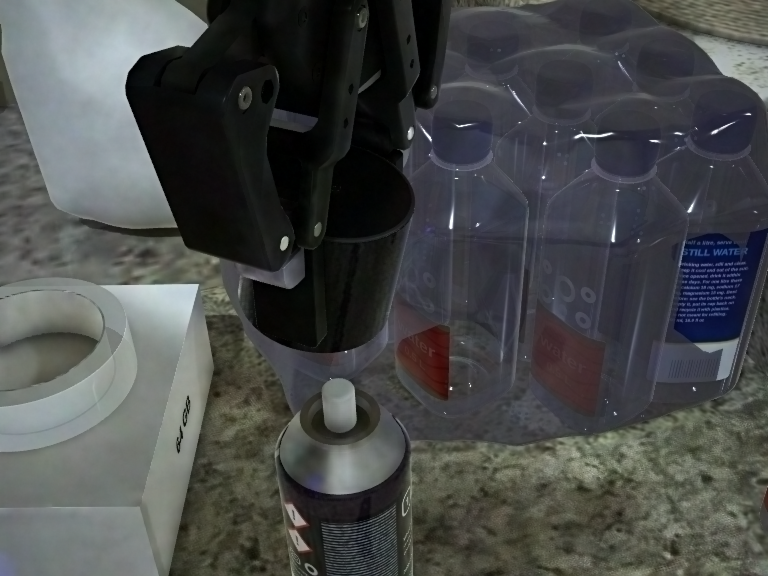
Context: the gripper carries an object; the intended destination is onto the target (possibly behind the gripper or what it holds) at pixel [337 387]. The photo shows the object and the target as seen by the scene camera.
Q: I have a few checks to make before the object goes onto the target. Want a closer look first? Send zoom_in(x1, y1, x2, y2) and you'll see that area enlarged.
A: zoom_in(150, 150, 450, 450)
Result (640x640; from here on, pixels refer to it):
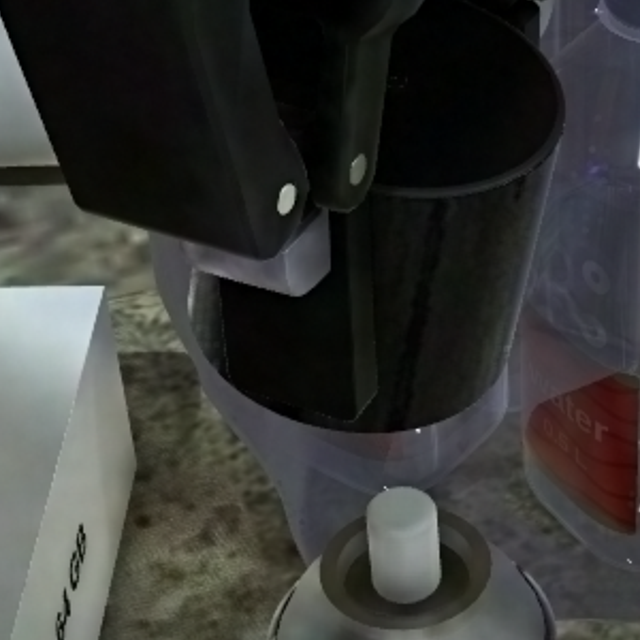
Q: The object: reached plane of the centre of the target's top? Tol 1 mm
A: no
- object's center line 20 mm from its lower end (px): [368, 221]
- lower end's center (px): [351, 315]
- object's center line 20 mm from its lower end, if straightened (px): [343, 213]
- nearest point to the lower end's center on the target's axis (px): [388, 335]
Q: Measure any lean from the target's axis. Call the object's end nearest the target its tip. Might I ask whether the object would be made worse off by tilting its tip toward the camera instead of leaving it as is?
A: No
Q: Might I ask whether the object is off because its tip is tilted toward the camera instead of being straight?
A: No
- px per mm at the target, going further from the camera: 4.1
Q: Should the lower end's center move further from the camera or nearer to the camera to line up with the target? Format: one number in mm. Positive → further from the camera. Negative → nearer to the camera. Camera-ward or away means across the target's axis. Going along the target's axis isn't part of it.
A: -6
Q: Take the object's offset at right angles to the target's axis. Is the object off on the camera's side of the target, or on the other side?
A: the other side
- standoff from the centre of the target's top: 37 mm
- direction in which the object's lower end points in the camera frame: [-0.18, 0.73, 0.66]
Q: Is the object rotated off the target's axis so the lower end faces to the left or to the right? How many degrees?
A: 11° left
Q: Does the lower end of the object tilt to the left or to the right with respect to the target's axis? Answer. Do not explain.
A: left
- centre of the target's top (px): [400, 506]
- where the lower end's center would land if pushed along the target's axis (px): [366, 485]
